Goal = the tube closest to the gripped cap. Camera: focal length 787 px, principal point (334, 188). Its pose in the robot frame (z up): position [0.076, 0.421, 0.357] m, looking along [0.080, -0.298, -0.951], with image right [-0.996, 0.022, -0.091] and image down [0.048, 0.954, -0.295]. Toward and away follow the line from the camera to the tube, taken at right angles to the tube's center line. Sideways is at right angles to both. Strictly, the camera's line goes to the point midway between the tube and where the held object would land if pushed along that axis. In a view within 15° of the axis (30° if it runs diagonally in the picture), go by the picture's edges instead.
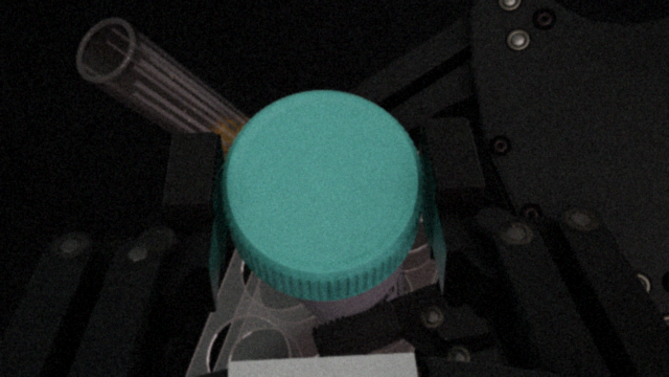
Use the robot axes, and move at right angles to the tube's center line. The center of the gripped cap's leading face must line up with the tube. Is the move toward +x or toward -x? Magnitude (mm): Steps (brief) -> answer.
Move to the right ≈ -0.3 mm, along [-0.95, -0.33, 0.00]
Move further from the camera ≈ 0.0 mm, along [0.33, -0.95, 0.00]
x: -0.3 × -0.95 + 0.0 × 0.33 = 0.3 mm
Answer: +x, 0.3 mm
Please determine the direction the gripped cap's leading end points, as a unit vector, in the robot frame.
[0.09, 0.03, -1.00]
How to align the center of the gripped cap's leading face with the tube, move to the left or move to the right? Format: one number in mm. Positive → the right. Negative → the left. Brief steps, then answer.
Leading end at (323, 205), tube at (331, 231)
Gap along the axis ≈ 18.7 mm
Pushed straight on, it lands at (333, 231)
Its miss has a component of 1.4 px to the right
Scale that way ≈ 5.02 px/mm
Offset = 1.4 / 5.02 = 0.3 mm
Answer: -0.3
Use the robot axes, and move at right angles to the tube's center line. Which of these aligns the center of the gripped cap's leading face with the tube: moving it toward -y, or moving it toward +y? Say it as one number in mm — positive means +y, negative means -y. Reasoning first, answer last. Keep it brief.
Move to the right ≈ -0.3 mm, along [-0.95, -0.33, 0.00]
Move further from the camera ≈ 0.0 mm, along [0.33, -0.95, 0.00]
y: -0.3 × -0.33 + 0.0 × -0.95 = 0.1 mm
Answer: 0.1
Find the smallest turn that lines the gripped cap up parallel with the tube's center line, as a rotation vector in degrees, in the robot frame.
[-2, 5, 0]
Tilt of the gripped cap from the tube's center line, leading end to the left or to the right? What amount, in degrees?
Left, 5°
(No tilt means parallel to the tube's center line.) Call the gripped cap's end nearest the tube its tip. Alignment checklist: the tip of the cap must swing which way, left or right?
right
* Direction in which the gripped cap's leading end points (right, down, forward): [0.00, 0.32, 0.95]
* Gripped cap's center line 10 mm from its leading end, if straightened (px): (317, 188)
